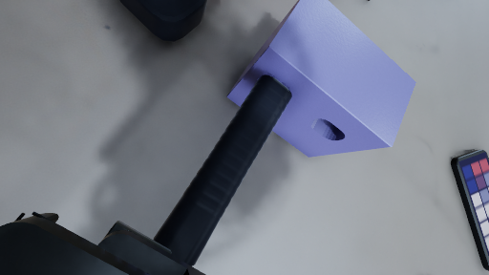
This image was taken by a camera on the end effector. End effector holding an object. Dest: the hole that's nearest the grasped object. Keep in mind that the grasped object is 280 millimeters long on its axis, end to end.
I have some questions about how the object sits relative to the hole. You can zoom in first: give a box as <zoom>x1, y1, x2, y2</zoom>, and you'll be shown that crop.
<zoom>190, 60, 350, 220</zoom>
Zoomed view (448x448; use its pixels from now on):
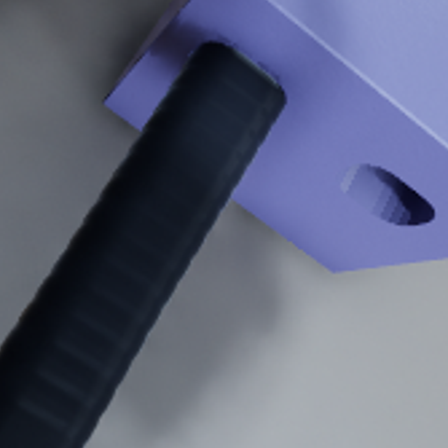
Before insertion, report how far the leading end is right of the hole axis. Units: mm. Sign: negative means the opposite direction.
0.2
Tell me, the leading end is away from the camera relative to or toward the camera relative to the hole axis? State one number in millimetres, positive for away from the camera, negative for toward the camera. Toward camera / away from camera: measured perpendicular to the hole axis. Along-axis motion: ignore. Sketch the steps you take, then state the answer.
Leading end at (239, 76), hole at (236, 80)
Gap along the axis ≈ 0.6 mm
Pushed straight in, it lands at (240, 75)
Its miss has a component of 6.9 px toward the camera
Scale that way ≈ 1.97 px/mm
Offset = 6.9 / 1.97 = 3.5 mm
Answer: -3.5
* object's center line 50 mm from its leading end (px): (149, 223)
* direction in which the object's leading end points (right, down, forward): [0.50, -0.80, 0.33]
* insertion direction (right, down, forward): [0.50, -0.81, 0.31]
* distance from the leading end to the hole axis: 3.5 mm
